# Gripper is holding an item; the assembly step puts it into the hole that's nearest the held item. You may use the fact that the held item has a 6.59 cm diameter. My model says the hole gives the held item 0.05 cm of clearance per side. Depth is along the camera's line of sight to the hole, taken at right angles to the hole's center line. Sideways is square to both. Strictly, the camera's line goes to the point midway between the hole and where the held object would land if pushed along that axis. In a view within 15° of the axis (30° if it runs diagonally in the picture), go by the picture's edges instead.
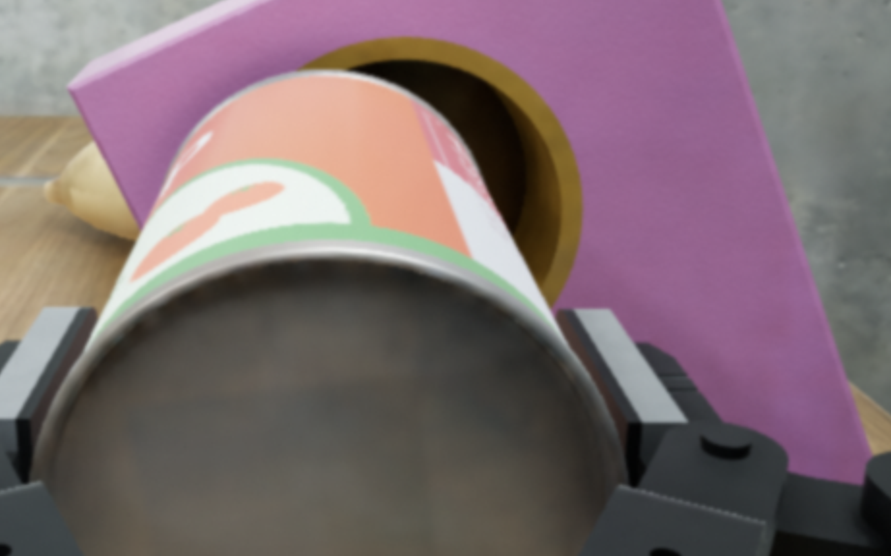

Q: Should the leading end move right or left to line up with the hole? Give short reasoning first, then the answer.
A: Leading end at (323, 233), hole at (399, 223)
Gap along the axis ≈ 5.2 mm
Pushed straight in, it lands at (321, 226)
Its miss has a component of 74.2 px left
Scale that way ≈ 4.93 px/mm
Offset = 74.2 / 4.93 = 15.1 mm
So: right
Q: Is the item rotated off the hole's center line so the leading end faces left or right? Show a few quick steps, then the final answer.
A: Leading end at (323, 233)
50 mm back along its center line: (324, 338)
If it were straight, that would be at (347, 328)
The difference has a component of 24.9 px left
At about 6.49 px/mm, that's 24.9 / 6.49 = 3.8 mm
Its rear end leans asin(3.8 / 50) = 4° that way, so its leading end points right
So: right
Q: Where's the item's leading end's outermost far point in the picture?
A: (378, 375)
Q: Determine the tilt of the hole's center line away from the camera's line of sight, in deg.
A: 19
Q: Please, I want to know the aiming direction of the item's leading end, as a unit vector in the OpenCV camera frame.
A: [0.01, -0.29, 0.96]
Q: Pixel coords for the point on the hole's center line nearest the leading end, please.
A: (403, 230)
